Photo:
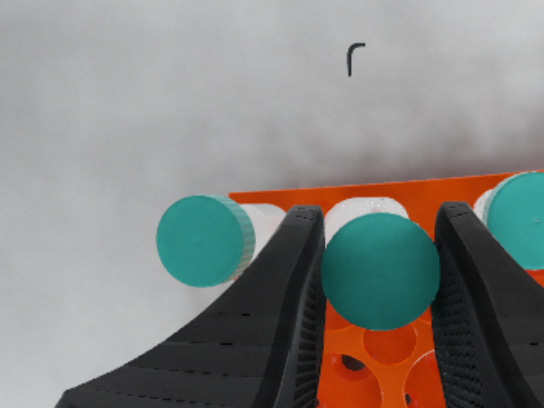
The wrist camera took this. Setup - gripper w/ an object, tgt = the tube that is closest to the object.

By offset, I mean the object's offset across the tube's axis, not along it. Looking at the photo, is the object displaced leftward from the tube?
No
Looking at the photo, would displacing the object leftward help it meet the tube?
Yes
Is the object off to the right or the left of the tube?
It's off to the right.
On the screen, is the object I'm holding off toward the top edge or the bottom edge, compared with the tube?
bottom
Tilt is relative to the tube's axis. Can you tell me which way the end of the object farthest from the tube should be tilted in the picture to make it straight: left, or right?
Left
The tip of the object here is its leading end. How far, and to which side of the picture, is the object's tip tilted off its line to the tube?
6° to the left
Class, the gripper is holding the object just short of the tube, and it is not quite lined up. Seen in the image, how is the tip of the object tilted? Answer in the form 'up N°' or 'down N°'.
down 3°
